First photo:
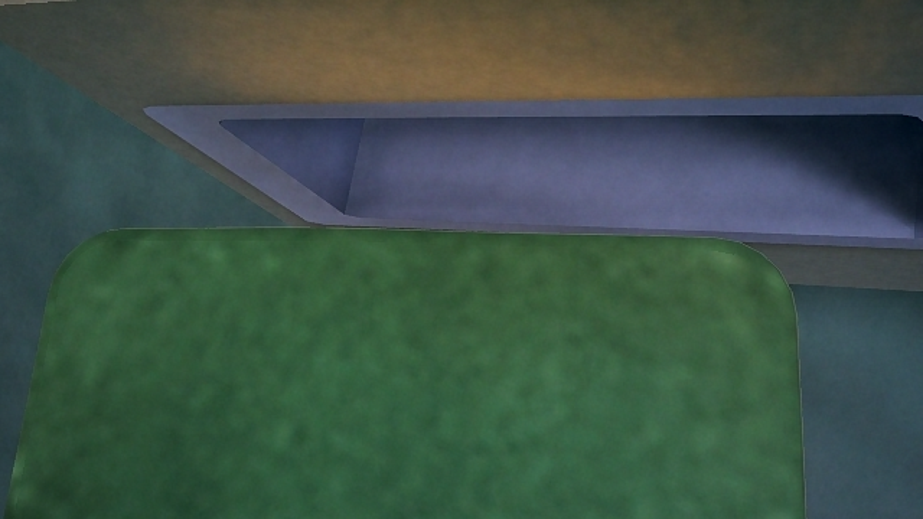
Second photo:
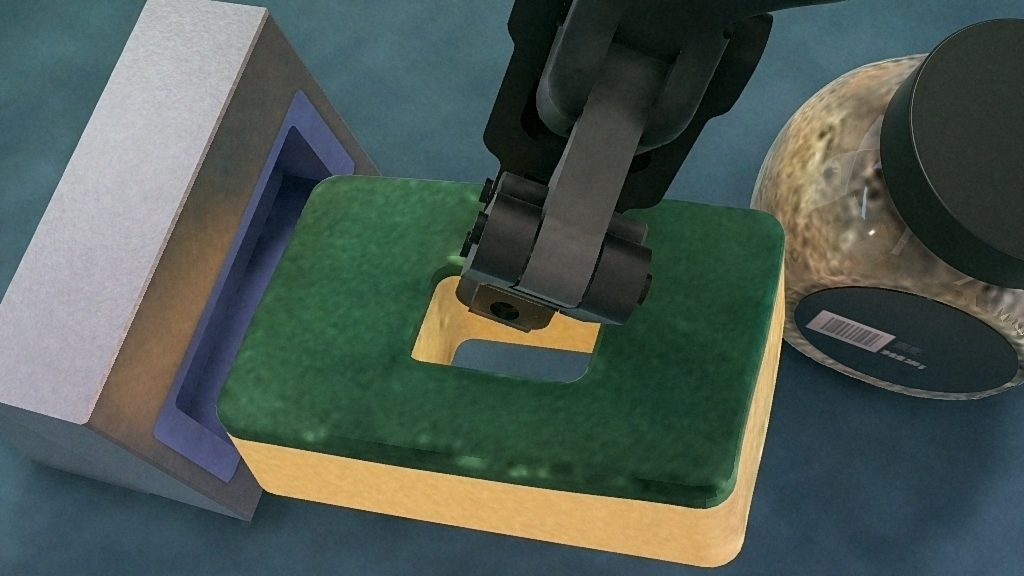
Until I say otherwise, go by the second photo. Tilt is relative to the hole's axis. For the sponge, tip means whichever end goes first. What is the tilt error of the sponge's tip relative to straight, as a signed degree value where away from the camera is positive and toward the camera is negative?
-3°
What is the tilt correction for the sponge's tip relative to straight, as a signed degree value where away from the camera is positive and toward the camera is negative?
+3°
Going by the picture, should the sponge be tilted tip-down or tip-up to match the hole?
tip-up
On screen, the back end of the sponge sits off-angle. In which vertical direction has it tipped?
Up
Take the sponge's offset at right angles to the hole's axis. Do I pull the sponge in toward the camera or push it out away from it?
Push it out away from the camera, 9.7 mm.
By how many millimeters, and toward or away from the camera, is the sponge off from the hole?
9.7 mm toward the camera.
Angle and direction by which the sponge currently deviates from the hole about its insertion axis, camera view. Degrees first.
14° clockwise
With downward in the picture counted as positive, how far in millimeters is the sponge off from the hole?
+7.7 mm
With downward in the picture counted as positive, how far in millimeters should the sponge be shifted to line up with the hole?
-7.7 mm
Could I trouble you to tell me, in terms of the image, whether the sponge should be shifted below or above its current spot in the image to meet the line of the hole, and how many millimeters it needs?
Above, 7.7 mm
